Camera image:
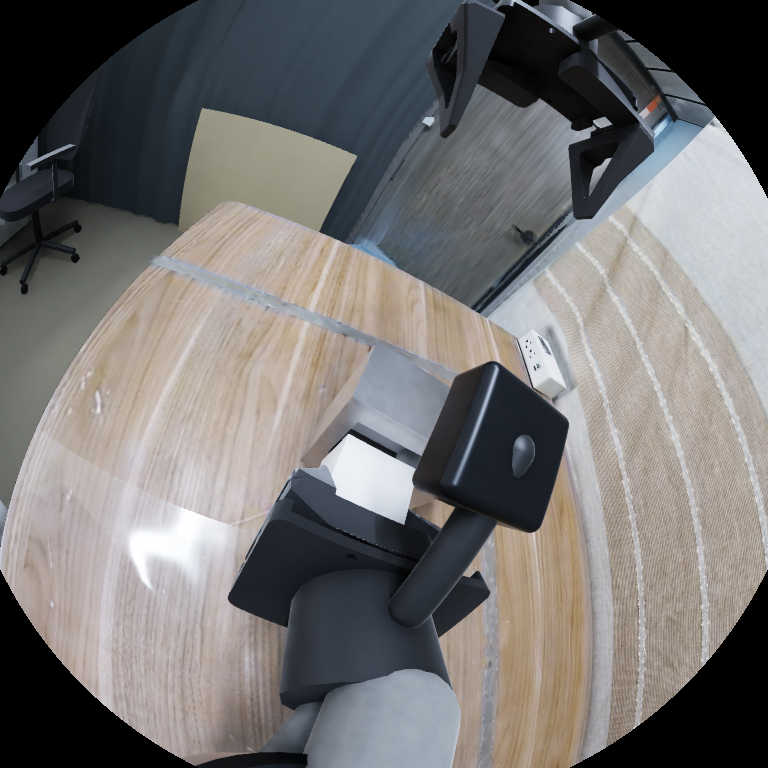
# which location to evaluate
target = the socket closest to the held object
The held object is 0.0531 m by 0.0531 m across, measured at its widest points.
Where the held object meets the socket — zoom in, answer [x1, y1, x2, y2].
[260, 370, 460, 570]
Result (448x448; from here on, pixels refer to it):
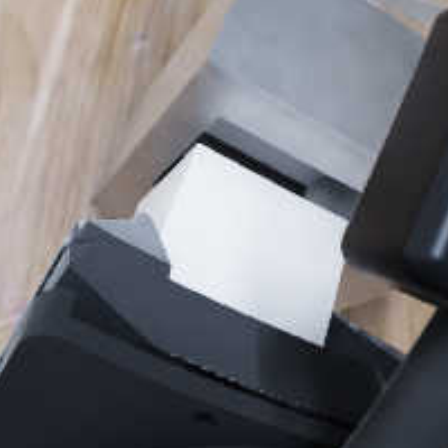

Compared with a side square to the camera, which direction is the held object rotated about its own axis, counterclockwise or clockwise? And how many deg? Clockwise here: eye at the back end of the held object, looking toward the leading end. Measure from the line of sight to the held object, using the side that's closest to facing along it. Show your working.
Across its leading end, its midline runs from x=166, y=174 to x=308, y=247
Square to the camera, that would run from x=161, y=185 to x=317, y=238
So it's rolled about 18° clockwise
Answer: clockwise, 18°

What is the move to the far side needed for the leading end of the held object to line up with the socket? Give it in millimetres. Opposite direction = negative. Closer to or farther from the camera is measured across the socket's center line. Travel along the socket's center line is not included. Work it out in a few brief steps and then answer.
Leading end at x=239, y=213, socket at x=258, y=194
Gap along the axis ≈ 4.1 mm
Pushed straight in, it lands at x=242, y=202
Its miss has a component of 12.2 px to the far side
Scale that way ≈ 1.48 px/mm
Offset = 12.2 / 1.48 = 8.2 mm
Answer: -8.2
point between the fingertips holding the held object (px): x=212, y=268
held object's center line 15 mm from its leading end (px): x=225, y=253
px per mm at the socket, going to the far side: 1.5
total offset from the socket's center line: 9.2 mm
